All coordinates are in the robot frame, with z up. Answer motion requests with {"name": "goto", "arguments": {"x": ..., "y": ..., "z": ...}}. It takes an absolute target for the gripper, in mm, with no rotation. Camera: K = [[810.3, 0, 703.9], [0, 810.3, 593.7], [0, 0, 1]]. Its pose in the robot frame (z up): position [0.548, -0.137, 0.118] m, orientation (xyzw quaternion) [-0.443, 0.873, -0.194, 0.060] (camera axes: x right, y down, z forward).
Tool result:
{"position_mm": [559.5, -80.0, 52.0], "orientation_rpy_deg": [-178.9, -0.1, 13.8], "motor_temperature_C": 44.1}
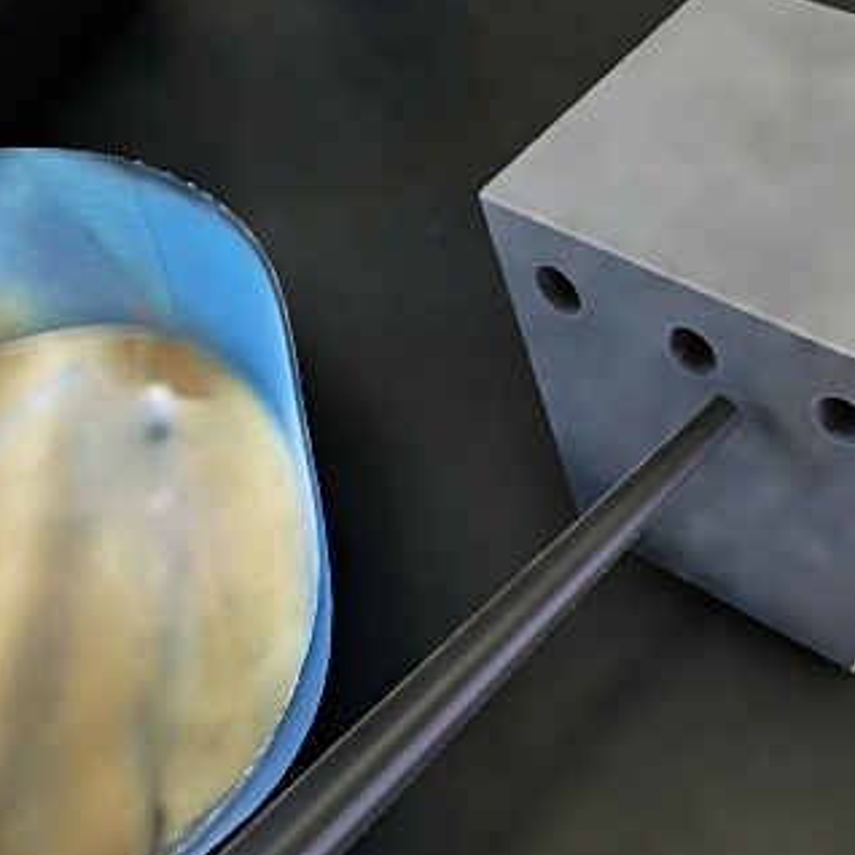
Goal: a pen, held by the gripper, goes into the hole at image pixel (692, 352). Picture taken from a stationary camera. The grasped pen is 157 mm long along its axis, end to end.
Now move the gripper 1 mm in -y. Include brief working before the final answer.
Now at [559.5, -80.0, 52.0]
Move by [0.0, -1.0, 0.0]
x: 559.5 + 0.0 = 559.5
y: -80.0 - 1.0 = -81.0
z: 52.0 + 0.0 = 52.0
Answer: {"name": "goto", "arguments": {"x": 559.5, "y": -81.0, "z": 52.0}}

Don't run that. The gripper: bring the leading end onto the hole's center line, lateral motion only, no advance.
{"name": "goto", "arguments": {"x": 564.9, "y": -77.9, "z": 54.4}}

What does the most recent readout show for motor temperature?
44.1 C
